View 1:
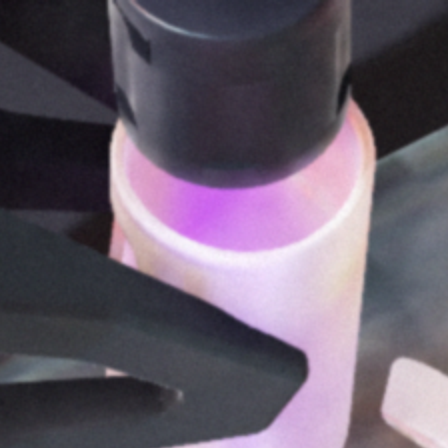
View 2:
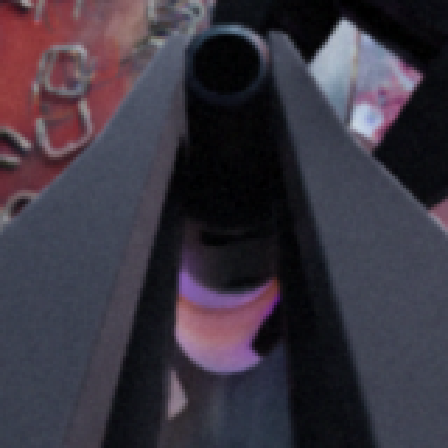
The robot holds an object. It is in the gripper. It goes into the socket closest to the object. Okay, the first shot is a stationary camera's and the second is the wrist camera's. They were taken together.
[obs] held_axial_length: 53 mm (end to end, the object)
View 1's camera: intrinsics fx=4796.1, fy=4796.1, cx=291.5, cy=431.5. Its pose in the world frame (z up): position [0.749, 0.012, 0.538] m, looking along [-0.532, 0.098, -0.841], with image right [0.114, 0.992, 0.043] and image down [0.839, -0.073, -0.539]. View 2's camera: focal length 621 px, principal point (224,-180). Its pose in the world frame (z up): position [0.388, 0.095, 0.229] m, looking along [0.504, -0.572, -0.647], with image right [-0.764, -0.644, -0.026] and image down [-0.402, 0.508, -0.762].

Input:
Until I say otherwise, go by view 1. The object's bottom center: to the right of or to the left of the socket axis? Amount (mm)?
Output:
1.5 mm left
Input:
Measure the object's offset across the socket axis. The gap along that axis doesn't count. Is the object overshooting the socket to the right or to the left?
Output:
left
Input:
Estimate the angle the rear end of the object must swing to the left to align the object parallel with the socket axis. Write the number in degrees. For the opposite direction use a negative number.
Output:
-3.0
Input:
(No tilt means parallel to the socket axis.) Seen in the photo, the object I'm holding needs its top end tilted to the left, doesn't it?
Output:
No
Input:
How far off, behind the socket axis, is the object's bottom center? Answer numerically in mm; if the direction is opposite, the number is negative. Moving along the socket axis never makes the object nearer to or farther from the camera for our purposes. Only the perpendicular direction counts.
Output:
2.1
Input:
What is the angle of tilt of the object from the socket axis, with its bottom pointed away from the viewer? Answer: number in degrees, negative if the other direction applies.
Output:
3.1
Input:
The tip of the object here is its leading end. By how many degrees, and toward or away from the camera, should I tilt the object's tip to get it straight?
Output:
3.1 degrees, toward the camera.
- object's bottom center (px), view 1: (233,94)
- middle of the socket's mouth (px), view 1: (243,152)
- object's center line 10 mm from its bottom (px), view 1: (231,46)
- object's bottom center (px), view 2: (231,214)
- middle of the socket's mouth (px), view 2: (219,225)
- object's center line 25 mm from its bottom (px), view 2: (229,153)
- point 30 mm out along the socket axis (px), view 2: (214,168)
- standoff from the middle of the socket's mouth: 8.4 mm
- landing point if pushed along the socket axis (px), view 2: (232,228)
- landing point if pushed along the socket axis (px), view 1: (231,137)
